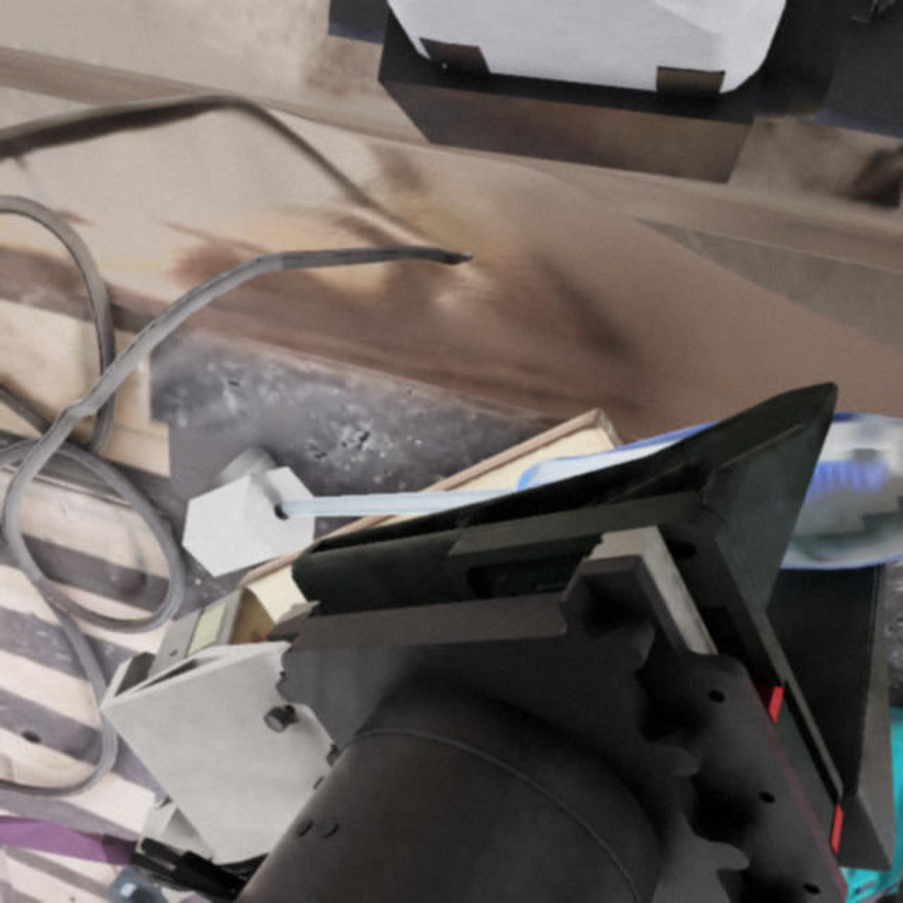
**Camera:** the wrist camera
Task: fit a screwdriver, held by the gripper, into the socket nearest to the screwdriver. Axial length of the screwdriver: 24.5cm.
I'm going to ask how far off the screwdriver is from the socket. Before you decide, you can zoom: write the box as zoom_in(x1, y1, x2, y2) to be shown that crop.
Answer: zoom_in(230, 430, 380, 580)
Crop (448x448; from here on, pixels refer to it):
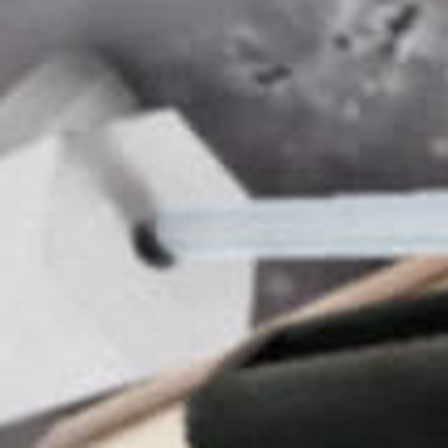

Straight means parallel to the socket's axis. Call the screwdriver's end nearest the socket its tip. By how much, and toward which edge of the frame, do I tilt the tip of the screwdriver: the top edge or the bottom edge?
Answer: 9.3° toward the bottom edge

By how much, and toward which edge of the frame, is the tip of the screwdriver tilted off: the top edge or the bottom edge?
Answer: 9.3° toward the top edge

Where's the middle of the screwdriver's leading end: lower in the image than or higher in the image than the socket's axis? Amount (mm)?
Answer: 0 mm

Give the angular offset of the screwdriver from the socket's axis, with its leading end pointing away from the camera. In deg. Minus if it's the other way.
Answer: 10.6

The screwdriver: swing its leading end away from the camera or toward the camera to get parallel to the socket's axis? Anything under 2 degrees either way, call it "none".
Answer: toward

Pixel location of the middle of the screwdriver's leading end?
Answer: (172, 231)

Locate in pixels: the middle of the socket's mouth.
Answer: (157, 239)

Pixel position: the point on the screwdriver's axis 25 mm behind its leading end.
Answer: (274, 227)

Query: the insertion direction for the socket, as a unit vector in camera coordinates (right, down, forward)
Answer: [-0.75, 0.27, 0.61]

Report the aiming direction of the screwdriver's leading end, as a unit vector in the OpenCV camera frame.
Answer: [-0.68, 0.07, 0.73]

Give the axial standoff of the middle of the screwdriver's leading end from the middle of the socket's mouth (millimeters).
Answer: 3

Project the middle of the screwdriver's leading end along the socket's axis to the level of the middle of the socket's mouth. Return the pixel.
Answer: (157, 237)
